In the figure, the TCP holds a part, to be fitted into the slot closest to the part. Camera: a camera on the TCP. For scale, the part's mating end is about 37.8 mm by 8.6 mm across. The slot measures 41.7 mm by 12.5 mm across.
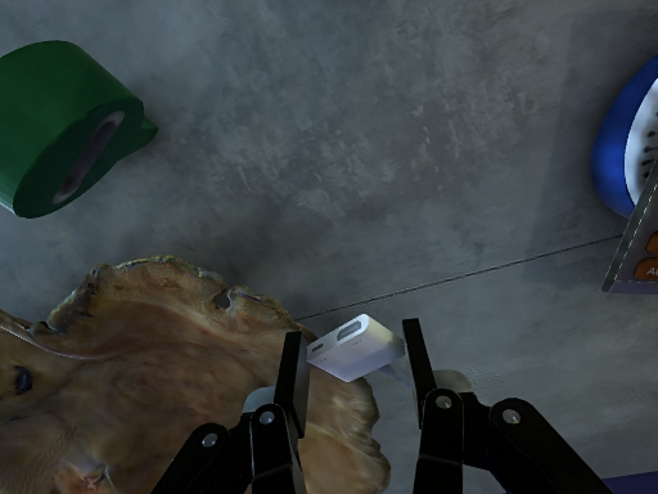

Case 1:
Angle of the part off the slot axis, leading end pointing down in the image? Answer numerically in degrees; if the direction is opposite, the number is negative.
7
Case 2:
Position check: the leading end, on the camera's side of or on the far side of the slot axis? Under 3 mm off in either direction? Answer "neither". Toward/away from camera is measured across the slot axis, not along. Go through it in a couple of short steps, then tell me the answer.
Leading end at [334, 338], slot at [87, 159]
Gap along the axis ≈ 121.3 mm
Pushed straight in, it lands at [74, 130]
Its miss has a component of 29.7 px towards the camera
Scale that way ≈ 1.07 px/mm
Offset = 29.7 / 1.07 = 27.8 mm
So: camera's side
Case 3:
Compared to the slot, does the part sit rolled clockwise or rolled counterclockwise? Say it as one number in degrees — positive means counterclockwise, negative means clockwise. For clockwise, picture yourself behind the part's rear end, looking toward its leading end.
10
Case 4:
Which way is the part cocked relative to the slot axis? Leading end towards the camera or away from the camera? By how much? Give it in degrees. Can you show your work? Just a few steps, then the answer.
If it were straight, the part would be seen about 115° from end-on
It's seen about 127° from end-on
Its rear end leans 127 - 115 = 12° away from the camera, so its leading end points towards the camera
So: towards, 12 degrees
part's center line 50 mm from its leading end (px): [405, 380]
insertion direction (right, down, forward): [-0.72, -0.64, -0.26]
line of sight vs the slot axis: 72 degrees
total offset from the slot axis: 28.3 mm
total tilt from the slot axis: 14 degrees
